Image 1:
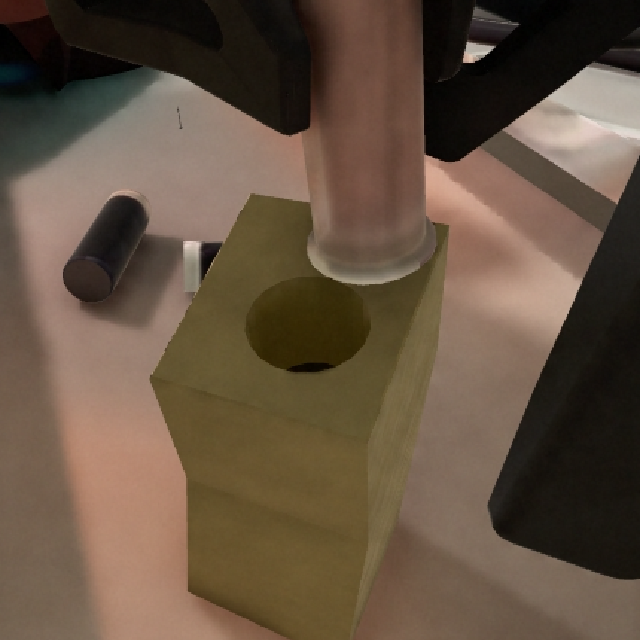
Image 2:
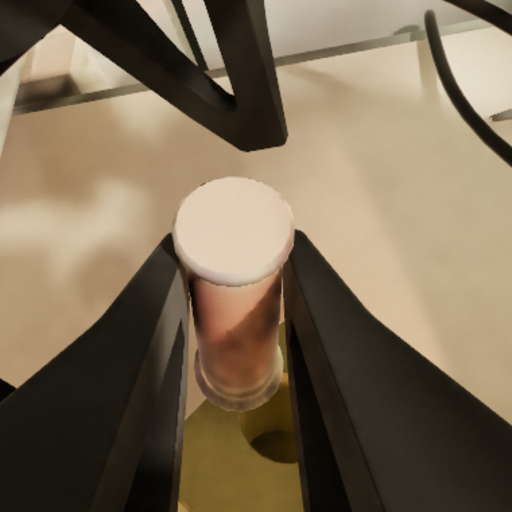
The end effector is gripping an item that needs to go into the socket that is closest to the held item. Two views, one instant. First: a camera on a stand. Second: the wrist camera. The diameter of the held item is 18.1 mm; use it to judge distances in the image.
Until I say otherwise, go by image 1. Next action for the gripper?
Swing the item's back end 2° right and 9° toward the camera, pivoting on its leading end. Shift the item 10.3 mm left and 1.8 mm toward the camera. Then push it straight in.
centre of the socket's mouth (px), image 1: (306, 322)
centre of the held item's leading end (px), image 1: (370, 248)
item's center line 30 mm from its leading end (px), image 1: (356, 66)
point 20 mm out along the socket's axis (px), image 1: (297, 242)
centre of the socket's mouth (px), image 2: (285, 415)
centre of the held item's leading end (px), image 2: (238, 367)
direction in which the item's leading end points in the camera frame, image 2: [0.02, 0.67, 0.74]
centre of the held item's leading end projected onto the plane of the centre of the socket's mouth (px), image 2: (238, 406)
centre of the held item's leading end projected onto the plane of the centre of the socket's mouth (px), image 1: (370, 311)
